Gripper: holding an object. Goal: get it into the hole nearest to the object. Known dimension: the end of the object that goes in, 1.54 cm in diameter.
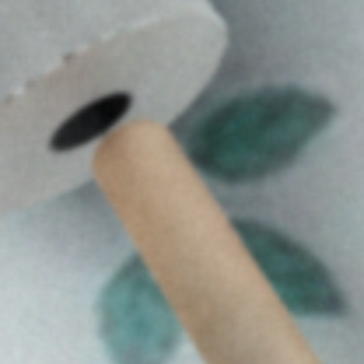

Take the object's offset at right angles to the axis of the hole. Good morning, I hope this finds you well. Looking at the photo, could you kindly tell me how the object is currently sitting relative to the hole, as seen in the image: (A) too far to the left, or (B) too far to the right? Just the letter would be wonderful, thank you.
B

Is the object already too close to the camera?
Yes

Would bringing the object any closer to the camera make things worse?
Yes

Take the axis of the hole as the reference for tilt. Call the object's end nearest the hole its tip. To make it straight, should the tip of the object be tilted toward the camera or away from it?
The tip should be tilted 14° toward the camera.
